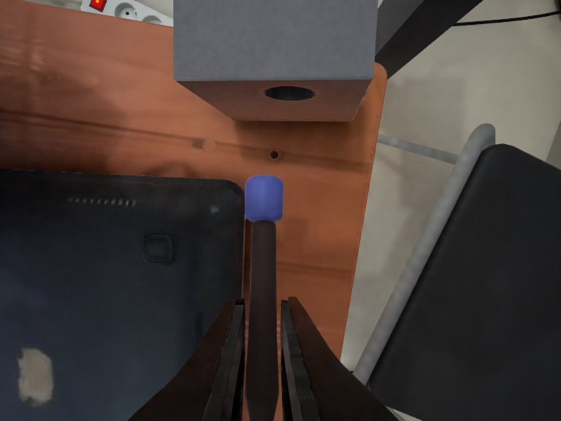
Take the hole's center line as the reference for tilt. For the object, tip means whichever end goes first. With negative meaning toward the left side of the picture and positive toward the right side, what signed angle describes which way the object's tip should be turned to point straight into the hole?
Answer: +2°
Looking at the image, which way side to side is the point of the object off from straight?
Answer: Left
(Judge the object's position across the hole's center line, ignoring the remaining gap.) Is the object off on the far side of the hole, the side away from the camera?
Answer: No
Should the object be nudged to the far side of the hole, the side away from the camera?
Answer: Yes
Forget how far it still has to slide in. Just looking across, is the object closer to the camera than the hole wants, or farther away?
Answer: closer
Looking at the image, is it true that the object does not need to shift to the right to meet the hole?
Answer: No
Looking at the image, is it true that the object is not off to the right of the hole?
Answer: Yes
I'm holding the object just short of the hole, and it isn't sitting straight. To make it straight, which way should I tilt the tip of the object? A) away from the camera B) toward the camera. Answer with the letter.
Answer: B
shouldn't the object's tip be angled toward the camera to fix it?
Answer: yes
